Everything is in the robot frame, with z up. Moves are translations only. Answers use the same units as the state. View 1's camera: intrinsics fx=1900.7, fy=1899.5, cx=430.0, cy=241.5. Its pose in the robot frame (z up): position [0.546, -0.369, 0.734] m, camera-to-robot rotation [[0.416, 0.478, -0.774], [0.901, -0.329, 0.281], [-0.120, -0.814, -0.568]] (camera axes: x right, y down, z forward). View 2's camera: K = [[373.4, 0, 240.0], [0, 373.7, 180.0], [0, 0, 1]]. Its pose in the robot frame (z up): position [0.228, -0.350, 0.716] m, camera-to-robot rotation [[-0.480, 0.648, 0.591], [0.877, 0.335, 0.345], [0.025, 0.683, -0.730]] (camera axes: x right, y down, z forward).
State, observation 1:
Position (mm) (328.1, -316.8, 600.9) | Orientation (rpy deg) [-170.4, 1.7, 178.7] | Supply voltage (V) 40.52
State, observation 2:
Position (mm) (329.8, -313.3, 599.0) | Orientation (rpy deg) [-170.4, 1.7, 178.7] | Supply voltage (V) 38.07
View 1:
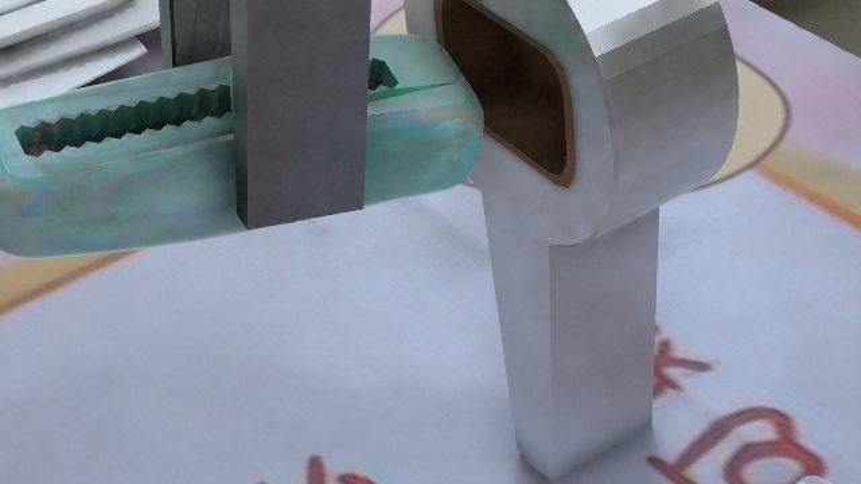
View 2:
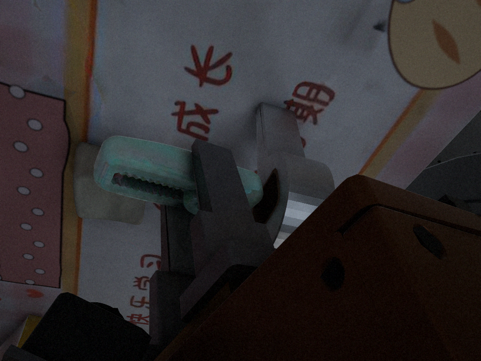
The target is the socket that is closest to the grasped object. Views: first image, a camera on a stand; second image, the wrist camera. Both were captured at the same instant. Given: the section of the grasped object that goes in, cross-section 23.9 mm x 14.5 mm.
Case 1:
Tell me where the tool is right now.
(329.8, -313.3, 599.0)
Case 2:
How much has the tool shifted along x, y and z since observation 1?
(1.7, 3.5, -1.9)
